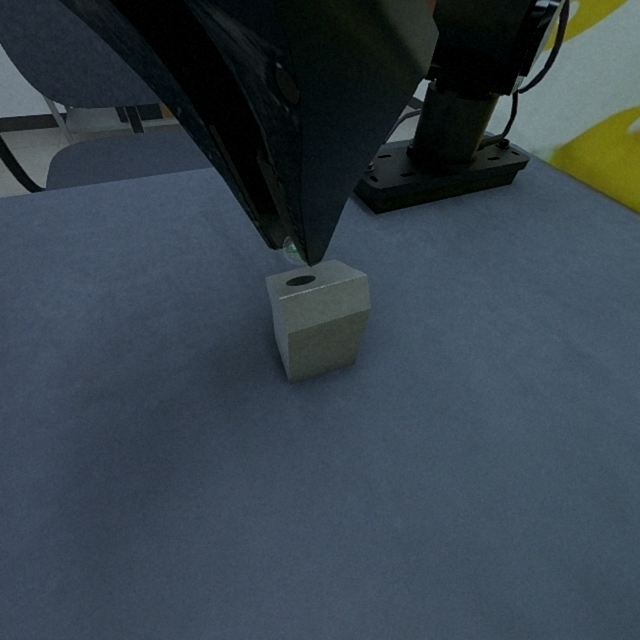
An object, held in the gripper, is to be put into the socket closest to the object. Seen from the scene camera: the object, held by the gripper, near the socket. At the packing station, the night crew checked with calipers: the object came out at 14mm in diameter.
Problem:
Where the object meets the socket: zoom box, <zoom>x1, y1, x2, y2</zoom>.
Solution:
<zoom>260, 220, 360, 320</zoom>
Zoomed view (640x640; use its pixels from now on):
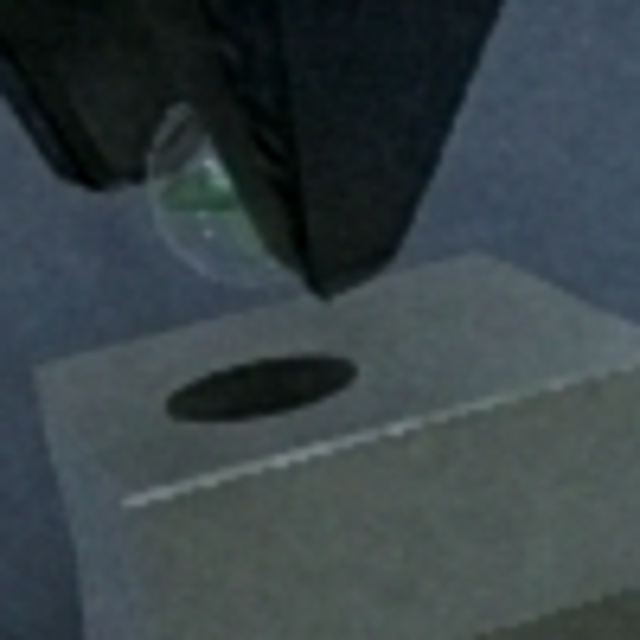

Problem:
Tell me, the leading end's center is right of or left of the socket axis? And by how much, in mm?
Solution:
2 mm right

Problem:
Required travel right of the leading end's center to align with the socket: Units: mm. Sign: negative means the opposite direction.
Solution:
-2

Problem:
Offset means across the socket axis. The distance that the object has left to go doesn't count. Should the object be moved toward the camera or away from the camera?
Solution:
away from the camera

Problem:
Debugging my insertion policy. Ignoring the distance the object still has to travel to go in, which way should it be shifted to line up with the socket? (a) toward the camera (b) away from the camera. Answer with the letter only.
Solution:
b
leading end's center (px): (266, 279)
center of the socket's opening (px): (261, 387)
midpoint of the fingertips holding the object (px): (179, 236)
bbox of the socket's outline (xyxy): [163, 354, 358, 423]
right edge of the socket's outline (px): (359, 368)
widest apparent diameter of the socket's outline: 200 px
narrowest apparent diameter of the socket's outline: 57 px
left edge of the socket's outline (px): (163, 407)
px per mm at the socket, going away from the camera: 3.9
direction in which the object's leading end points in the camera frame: [0.16, 0.88, 0.44]
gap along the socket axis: 9 mm
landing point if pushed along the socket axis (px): (289, 392)
